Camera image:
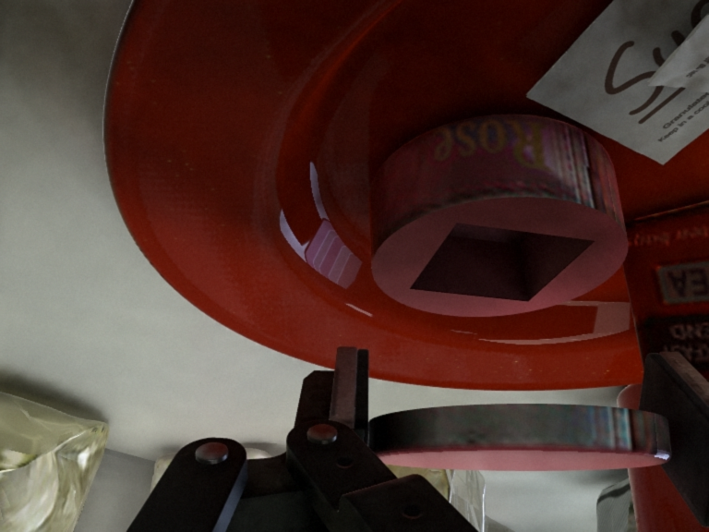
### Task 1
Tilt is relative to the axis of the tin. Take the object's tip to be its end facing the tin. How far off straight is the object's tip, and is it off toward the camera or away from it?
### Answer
7.8°, toward the camera
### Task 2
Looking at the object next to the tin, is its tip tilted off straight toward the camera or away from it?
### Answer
Its tip is tilted off toward the camera.
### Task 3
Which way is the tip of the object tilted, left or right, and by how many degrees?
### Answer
Right, 3.2 degrees
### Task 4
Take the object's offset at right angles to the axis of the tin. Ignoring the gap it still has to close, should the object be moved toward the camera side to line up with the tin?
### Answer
No
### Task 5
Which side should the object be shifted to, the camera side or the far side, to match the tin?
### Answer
The far side, 3.8 mm.
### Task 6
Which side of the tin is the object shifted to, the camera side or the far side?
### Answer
The camera side, 3.8 mm.
